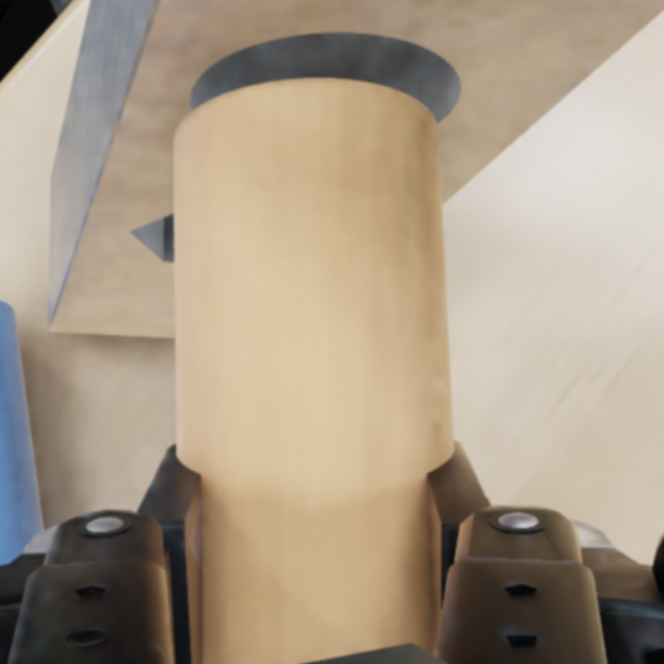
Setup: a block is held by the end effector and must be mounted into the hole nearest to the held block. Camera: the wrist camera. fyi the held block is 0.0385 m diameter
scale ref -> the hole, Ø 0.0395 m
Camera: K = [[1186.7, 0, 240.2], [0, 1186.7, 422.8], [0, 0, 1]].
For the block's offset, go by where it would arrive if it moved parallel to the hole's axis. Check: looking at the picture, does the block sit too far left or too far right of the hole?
Too far left
